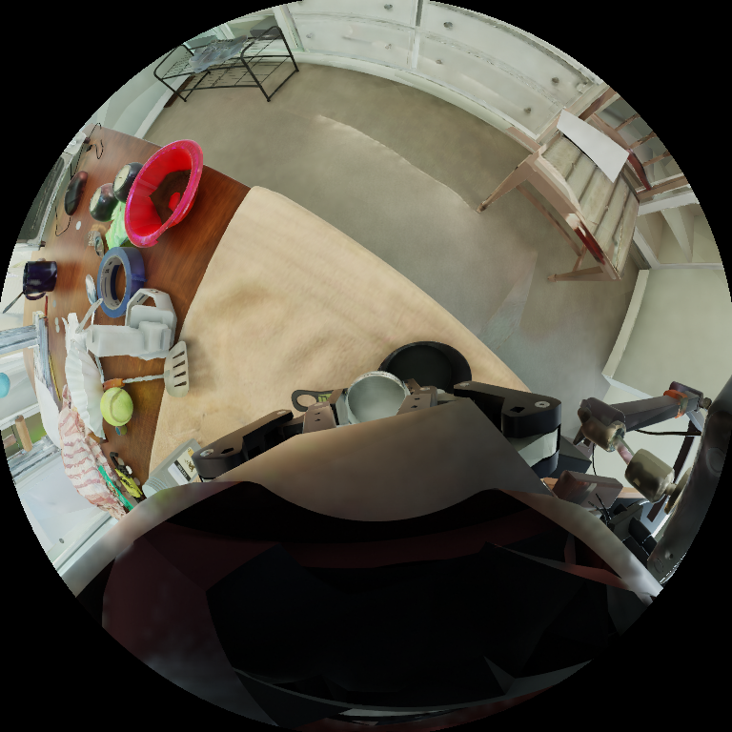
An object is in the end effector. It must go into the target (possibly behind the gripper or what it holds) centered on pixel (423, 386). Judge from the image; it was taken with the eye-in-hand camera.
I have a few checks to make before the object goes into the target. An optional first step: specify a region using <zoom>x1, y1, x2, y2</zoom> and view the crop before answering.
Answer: <zoom>230, 220, 510, 500</zoom>
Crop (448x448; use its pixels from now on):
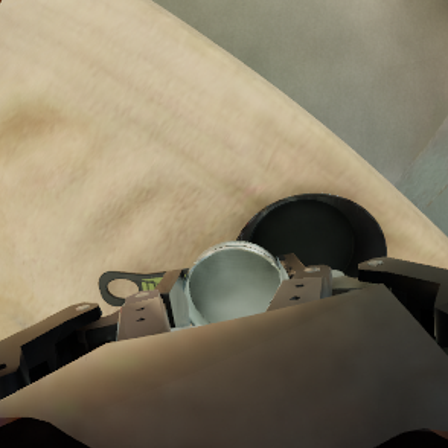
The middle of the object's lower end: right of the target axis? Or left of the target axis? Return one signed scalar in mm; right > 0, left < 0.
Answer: -37.0
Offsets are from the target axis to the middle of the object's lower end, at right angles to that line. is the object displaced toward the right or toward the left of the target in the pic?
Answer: toward the left
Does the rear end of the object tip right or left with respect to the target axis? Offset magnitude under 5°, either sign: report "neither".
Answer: neither
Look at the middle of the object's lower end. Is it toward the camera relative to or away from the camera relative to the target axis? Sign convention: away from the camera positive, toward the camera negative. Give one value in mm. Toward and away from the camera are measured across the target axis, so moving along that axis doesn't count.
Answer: -18.0
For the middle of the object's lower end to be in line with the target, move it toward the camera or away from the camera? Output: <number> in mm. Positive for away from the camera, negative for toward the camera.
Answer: 18.0
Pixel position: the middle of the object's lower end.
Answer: (236, 287)
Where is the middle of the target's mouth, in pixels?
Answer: (310, 266)
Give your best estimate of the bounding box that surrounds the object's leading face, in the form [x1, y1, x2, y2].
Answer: [187, 240, 285, 330]
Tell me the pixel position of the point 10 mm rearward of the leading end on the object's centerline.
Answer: (236, 296)
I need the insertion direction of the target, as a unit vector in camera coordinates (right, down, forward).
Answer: [0.06, -0.23, 0.97]
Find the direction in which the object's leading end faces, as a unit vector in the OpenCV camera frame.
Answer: [0.06, -0.25, 0.97]
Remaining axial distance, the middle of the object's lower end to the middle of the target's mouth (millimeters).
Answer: 52.7 mm
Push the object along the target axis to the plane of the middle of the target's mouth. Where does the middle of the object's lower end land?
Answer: (237, 253)
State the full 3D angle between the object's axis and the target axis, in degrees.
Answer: 1°
